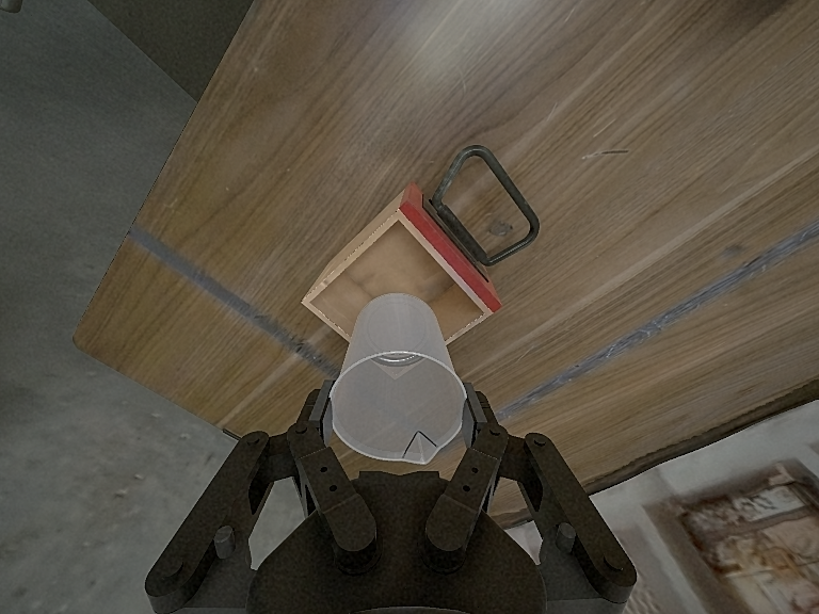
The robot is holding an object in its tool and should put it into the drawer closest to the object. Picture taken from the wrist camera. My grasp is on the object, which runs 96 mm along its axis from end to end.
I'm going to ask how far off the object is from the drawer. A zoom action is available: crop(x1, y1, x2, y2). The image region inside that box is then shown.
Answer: crop(270, 160, 610, 500)
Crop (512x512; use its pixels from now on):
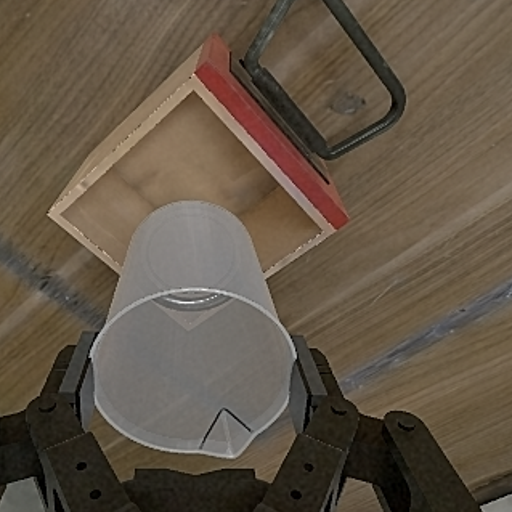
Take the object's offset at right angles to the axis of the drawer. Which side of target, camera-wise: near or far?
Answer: Far.
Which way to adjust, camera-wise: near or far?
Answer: Near.
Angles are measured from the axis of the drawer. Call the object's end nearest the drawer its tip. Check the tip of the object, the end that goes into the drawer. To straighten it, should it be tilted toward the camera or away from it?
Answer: Toward the camera
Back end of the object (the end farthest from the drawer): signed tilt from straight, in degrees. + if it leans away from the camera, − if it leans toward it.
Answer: -7°
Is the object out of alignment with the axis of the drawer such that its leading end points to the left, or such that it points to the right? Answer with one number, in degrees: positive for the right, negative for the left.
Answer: -4
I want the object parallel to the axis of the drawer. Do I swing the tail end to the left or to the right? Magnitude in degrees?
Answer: Left, 4°
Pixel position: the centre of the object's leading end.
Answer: (191, 253)
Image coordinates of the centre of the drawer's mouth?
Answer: (191, 223)
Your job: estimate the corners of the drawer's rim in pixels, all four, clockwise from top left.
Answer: (58, 214), (193, 89), (324, 231), (189, 323)
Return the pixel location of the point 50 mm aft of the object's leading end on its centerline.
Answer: (192, 305)
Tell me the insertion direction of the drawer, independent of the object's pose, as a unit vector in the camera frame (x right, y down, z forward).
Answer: [0.04, -0.50, 0.87]
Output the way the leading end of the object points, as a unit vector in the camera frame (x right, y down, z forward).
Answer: [-0.05, -0.40, 0.91]
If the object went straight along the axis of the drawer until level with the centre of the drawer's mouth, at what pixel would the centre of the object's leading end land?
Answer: (192, 246)
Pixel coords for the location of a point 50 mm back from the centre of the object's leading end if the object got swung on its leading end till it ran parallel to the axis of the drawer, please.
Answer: (182, 315)
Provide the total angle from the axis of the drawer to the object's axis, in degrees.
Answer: 8°
